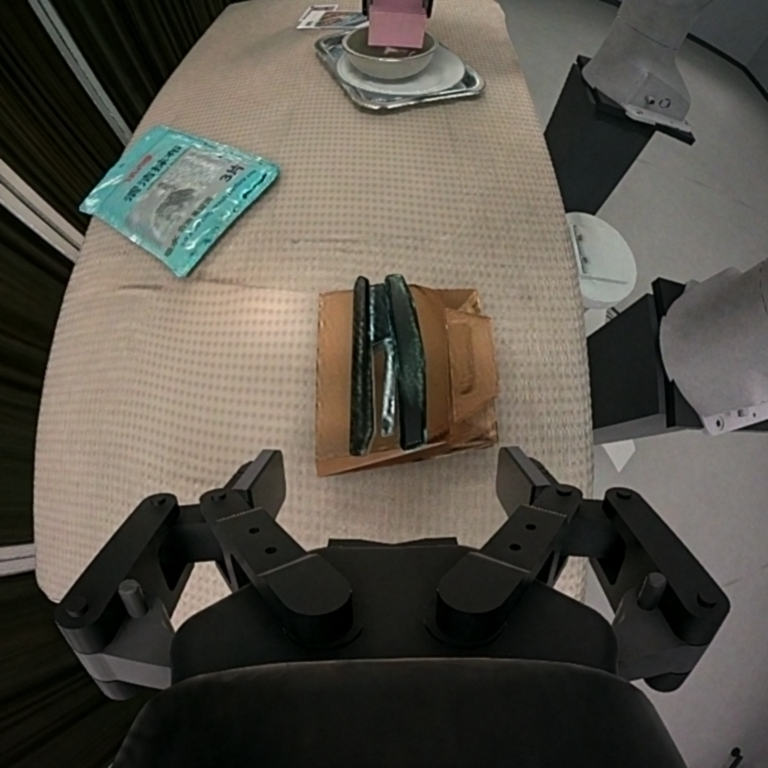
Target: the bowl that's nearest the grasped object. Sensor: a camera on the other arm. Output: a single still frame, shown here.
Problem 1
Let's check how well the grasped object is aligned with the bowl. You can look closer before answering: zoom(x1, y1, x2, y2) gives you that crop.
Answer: zoom(310, 0, 470, 160)
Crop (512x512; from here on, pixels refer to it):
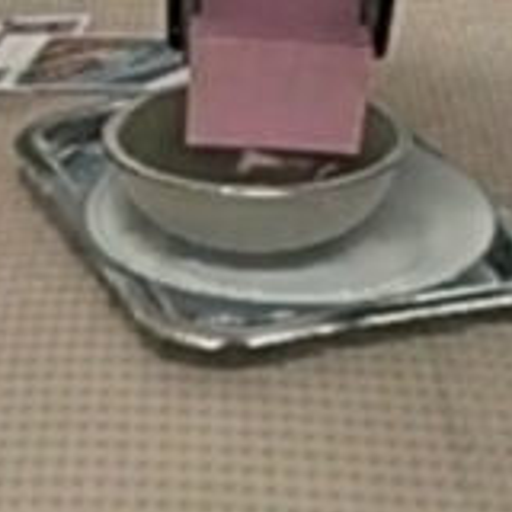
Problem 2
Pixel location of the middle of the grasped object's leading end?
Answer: (270, 116)
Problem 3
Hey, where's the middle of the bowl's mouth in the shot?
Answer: (256, 126)
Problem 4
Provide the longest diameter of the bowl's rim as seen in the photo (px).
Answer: 282 px
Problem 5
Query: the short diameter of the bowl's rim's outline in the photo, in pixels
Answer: 109 px
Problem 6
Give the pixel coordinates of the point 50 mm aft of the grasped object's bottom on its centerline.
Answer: (278, 24)
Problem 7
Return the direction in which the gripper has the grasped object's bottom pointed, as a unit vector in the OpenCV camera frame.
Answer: [-0.05, 0.20, 0.98]
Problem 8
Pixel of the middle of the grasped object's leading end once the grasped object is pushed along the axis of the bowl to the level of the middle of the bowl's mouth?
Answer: (269, 126)
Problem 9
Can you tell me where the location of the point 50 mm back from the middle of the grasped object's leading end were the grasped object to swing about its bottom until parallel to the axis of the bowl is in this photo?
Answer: (271, 23)
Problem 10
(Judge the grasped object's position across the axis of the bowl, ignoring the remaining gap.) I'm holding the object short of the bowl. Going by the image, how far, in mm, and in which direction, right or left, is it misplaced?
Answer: 6.0 mm, right
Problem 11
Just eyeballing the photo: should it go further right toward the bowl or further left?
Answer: It should go further left.
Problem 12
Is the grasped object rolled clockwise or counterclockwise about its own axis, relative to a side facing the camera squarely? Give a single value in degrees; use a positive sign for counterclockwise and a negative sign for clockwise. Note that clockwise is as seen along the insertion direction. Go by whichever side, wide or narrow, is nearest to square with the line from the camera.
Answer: 4
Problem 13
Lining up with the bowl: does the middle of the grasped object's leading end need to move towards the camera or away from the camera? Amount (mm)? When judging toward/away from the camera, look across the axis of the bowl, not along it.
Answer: Hard to tell from this view: somewhere between 9.0 mm towards and 6.0 mm away. I'd look again from closer, or from another side.
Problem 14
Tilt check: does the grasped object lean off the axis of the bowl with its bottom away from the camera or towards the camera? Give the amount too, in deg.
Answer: Away, 1 degree
